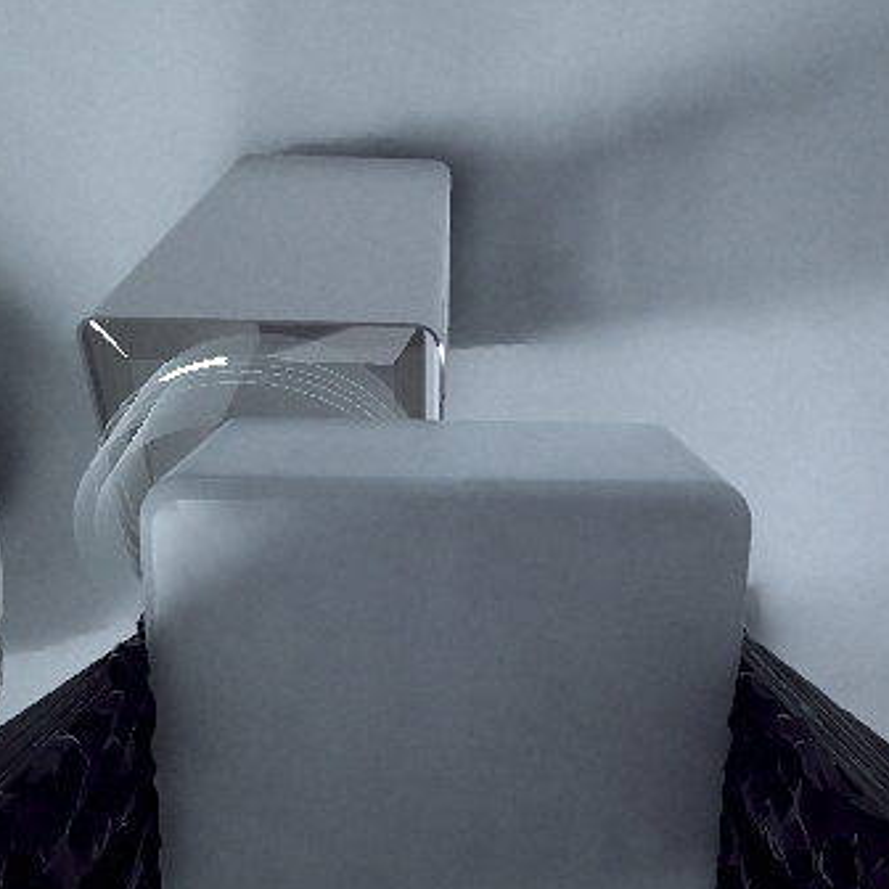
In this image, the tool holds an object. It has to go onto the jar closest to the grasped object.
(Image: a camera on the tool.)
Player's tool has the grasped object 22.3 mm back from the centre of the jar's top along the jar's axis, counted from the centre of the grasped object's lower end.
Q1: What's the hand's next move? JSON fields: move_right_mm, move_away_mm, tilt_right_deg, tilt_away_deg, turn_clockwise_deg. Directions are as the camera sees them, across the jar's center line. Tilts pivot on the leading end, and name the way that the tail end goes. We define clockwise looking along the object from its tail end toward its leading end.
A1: {"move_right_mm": -30.4, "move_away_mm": 10.6, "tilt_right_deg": 3, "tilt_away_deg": 19, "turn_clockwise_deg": 0}
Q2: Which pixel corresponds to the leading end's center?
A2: [448, 639]
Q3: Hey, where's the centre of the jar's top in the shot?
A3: [247, 547]
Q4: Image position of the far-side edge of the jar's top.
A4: [234, 660]
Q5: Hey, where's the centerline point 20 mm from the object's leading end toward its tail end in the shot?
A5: [447, 736]
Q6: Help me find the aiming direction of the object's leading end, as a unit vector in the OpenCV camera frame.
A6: [-0.05, -0.18, 0.98]
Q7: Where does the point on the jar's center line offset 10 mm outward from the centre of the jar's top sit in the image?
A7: [230, 594]
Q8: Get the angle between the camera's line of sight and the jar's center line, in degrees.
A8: 44°
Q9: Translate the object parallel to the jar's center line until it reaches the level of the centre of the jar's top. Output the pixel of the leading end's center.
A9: [451, 526]
